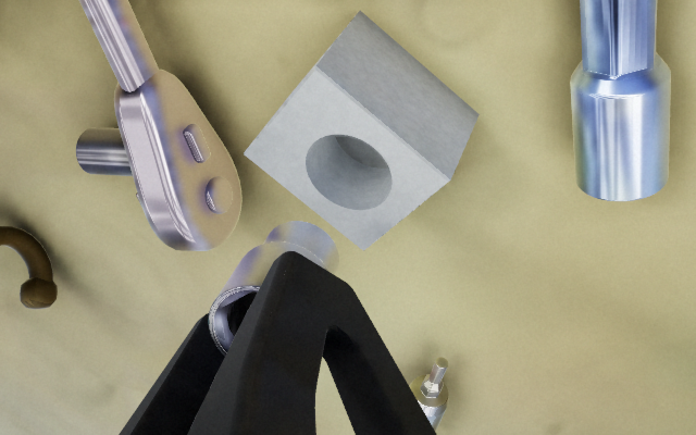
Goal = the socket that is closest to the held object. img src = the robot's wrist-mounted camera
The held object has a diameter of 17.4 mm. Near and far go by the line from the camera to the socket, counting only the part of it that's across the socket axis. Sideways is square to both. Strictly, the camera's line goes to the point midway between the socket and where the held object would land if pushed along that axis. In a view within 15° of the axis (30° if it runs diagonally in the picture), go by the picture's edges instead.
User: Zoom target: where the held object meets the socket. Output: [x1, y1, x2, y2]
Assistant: [170, 40, 450, 320]
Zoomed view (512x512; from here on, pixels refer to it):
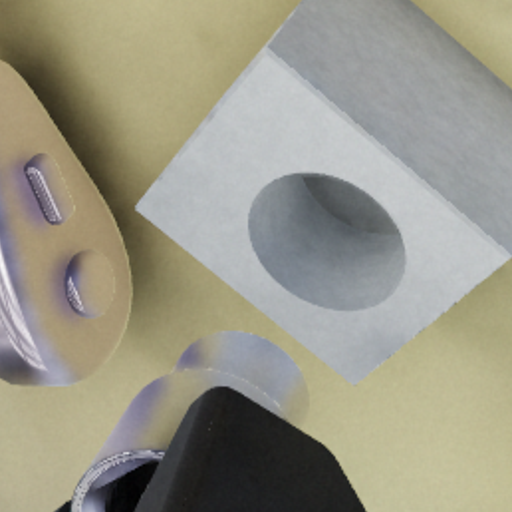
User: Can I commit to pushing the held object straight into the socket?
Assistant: Not yet. Tilt the held object's back end 15° away from the camera, pivoting on its leading end. Shift the held object 5.8 mm towards the camera. Then push it straight in.
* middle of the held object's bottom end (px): (241, 392)
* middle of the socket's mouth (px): (325, 244)
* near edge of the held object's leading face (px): (272, 340)
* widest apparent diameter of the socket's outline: 168 px
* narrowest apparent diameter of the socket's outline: 125 px
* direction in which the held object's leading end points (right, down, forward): [0.22, -0.46, 0.86]
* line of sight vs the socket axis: 42°
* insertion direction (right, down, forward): [0.35, -0.62, 0.71]
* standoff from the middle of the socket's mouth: 19.1 mm
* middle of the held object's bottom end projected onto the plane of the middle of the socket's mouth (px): (308, 279)
